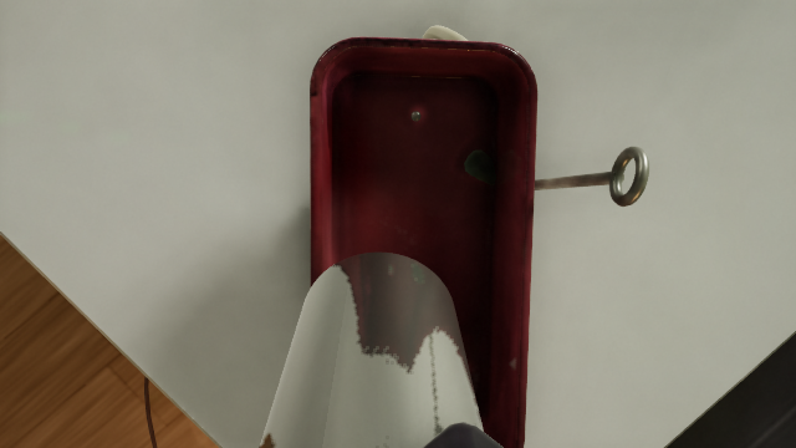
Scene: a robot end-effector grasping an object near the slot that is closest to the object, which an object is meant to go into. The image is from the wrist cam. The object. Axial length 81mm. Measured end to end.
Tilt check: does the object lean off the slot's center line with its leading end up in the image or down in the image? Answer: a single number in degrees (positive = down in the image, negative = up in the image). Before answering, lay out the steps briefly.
Leading end at (379, 321)
30 mm back along its center line: (375, 422)
If it were straight, that would be at (388, 377)
The difference has a component of 47.5 px down in the image
At about 6.43 px/mm, that's 47.5 / 6.43 = 7.4 mm
Its back end leans asin(7.4 / 30) = 14° that way, so its leading end points up in the image
Final answer: -14

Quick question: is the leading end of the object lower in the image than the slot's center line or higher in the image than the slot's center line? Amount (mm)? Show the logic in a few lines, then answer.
Leading end at (379, 321), slot at (423, 273)
Gap along the axis ≈ 9.3 mm
Pushed straight in, it lands at (377, 309)
Its miss has a component of 35.1 px down in the image
Scale that way ≈ 4.46 px/mm
Offset = 35.1 / 4.46 = 7.9 mm
Final answer: lower, 7.9 mm

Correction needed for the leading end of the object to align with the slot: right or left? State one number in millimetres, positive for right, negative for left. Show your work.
Leading end at (379, 321), slot at (423, 273)
Gap along the axis ≈ 9.3 mm
Pushed straight in, it lands at (377, 309)
Its miss has a component of 46.0 px left
Scale that way ≈ 4.52 px/mm
Offset = 46.0 / 4.52 = 10.2 mm
Final answer: +10.2

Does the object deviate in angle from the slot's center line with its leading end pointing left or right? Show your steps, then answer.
Leading end at (379, 321)
30 mm back along its center line: (375, 422)
If it were straight, that would be at (388, 377)
The difference has a component of 12.7 px left
At about 6.67 px/mm, that's 12.7 / 6.67 = 1.9 mm
Its back end leans asin(1.9 / 30) = 4° that way, so its leading end points right
Final answer: right

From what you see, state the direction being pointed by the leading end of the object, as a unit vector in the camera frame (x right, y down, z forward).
[-0.02, -0.34, 0.94]
